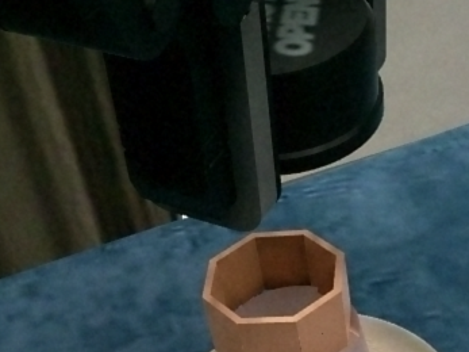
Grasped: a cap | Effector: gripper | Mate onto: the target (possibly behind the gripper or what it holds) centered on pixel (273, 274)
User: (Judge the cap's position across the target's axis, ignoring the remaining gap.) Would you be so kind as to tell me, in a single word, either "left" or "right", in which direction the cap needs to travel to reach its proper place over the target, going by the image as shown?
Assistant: left

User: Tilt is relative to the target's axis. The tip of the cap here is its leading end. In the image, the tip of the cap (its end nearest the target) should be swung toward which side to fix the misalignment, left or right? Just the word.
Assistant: right

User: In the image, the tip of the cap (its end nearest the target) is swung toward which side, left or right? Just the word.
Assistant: left

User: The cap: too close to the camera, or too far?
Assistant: Too close

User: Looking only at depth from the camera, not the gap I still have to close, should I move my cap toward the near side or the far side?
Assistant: Toward the far side.

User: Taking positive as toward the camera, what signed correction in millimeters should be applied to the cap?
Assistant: -2 mm

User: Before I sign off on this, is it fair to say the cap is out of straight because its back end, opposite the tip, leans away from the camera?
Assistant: No
